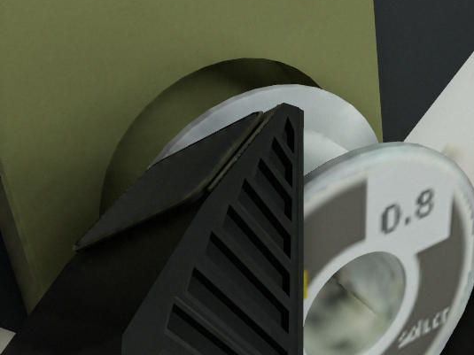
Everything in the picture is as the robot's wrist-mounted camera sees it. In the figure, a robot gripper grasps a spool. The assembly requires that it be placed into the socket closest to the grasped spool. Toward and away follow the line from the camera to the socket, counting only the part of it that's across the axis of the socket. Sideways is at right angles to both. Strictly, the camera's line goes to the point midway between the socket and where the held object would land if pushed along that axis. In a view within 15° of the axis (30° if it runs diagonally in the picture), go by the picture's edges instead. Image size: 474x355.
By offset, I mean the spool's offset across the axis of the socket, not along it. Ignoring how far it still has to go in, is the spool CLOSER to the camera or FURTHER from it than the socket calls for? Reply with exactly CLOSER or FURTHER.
CLOSER
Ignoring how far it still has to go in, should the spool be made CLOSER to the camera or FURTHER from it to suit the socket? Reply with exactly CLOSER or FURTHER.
FURTHER
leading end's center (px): [259, 225]
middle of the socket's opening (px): [233, 185]
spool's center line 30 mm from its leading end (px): [358, 310]
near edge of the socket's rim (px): [141, 107]
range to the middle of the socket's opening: 16.8 cm
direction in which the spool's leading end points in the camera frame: [-0.61, -0.33, 0.72]
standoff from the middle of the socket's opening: 22.1 mm
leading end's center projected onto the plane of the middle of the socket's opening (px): [207, 180]
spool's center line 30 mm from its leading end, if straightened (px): [353, 306]
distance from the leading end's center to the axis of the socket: 6.6 mm
